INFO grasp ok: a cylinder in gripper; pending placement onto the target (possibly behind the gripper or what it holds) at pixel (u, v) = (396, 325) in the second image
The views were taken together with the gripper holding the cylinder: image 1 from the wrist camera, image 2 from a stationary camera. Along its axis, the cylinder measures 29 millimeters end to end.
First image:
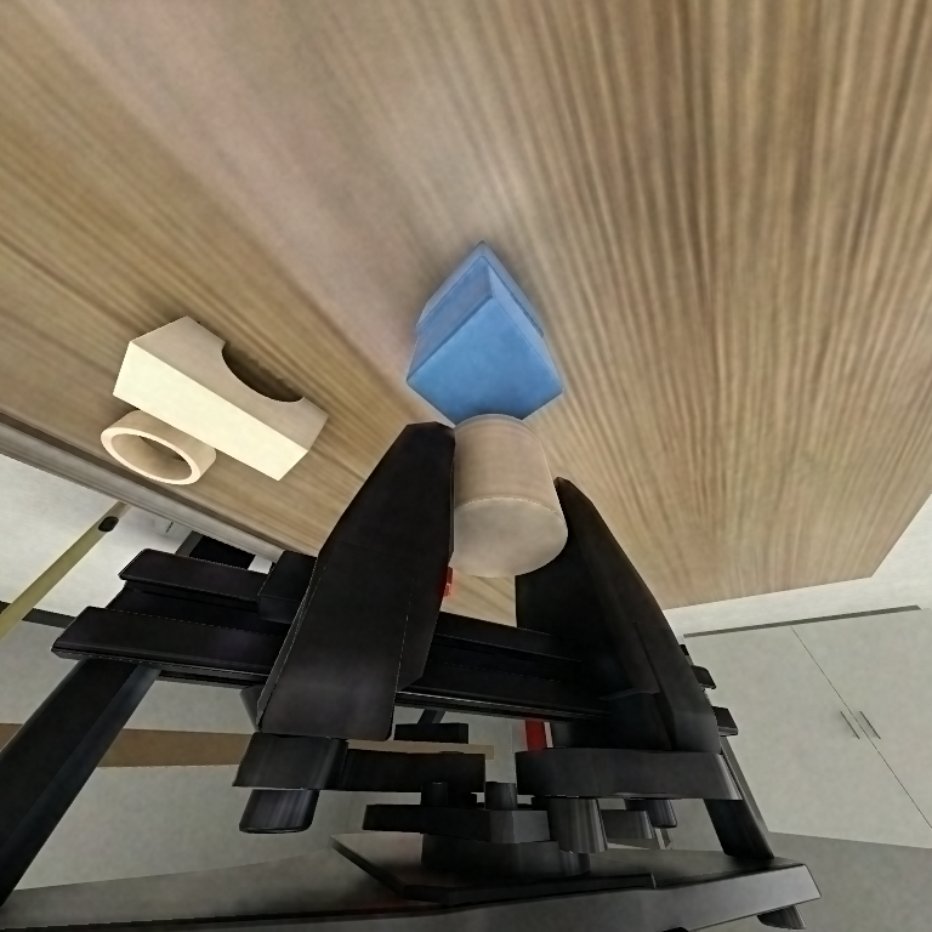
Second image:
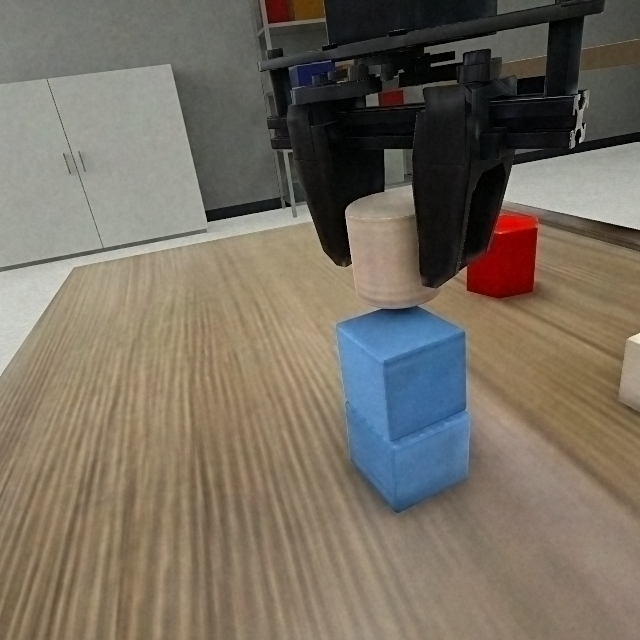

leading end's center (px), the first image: (490, 456)
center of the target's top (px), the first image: (485, 388)
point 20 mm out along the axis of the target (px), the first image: (488, 440)
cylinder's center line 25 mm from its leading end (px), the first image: (496, 527)
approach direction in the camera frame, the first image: [0.02, -0.71, 0.70]
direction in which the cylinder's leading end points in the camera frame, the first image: [0.01, -0.66, 0.76]
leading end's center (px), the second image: (399, 289)
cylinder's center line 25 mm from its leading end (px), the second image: (392, 216)
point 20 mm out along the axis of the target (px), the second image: (392, 262)
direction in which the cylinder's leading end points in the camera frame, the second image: [0.16, 0.86, 0.48]
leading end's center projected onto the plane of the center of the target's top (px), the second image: (399, 299)
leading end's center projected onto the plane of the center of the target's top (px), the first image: (489, 447)
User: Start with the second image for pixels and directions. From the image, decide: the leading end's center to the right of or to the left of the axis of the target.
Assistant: right
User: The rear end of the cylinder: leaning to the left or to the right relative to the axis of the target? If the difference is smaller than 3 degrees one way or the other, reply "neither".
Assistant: neither
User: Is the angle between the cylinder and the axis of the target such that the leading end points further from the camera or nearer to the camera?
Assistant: further
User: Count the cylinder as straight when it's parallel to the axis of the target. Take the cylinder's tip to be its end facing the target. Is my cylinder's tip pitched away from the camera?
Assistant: Yes.
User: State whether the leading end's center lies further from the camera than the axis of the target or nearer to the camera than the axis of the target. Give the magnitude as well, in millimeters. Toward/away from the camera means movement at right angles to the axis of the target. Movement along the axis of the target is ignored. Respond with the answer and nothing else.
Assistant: further, 19.6 mm
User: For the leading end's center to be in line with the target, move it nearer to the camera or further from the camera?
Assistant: nearer
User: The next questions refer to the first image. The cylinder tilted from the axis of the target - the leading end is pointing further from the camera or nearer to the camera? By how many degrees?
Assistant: further, 5 degrees
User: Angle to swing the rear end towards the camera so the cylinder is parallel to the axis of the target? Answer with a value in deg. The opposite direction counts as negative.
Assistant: -5
